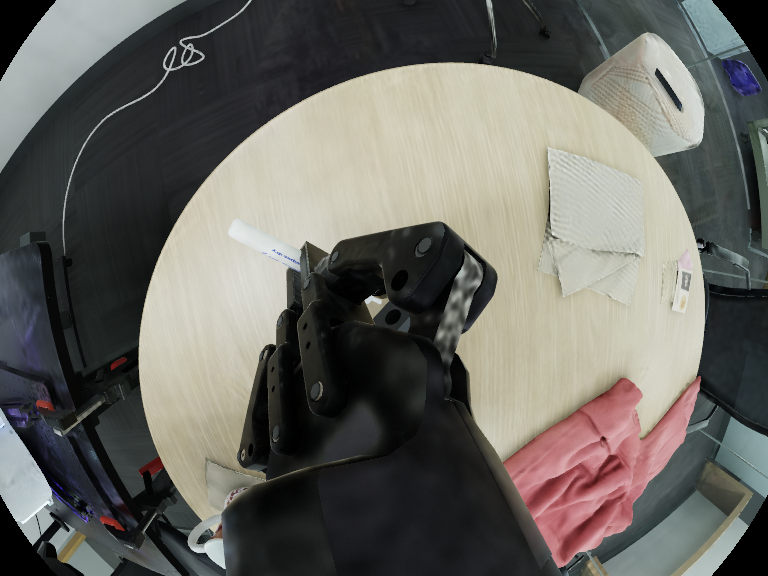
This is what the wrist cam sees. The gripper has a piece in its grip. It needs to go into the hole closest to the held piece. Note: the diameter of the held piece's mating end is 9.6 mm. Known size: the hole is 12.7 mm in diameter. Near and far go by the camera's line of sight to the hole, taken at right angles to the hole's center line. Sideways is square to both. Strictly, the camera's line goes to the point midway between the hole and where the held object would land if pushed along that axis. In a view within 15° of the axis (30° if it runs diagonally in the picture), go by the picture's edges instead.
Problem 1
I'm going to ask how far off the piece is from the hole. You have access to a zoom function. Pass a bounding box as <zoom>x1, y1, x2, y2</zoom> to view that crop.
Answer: <zoom>340, 270, 440, 370</zoom>
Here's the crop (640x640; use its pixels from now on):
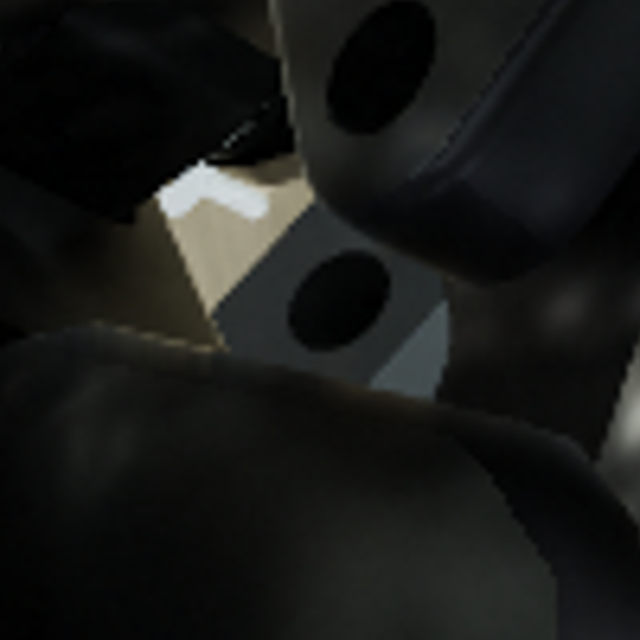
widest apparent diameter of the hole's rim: 118 px
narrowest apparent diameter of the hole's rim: 83 px
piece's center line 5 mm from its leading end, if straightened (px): (237, 182)
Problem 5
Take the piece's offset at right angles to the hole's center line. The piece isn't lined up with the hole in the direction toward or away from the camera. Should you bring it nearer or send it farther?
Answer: Farther
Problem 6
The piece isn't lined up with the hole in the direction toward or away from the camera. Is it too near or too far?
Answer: Too near
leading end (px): (263, 209)
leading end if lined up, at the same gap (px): (241, 197)
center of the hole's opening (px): (338, 300)
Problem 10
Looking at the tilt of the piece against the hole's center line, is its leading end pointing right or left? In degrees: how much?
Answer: right, 16°
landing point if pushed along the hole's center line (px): (360, 312)
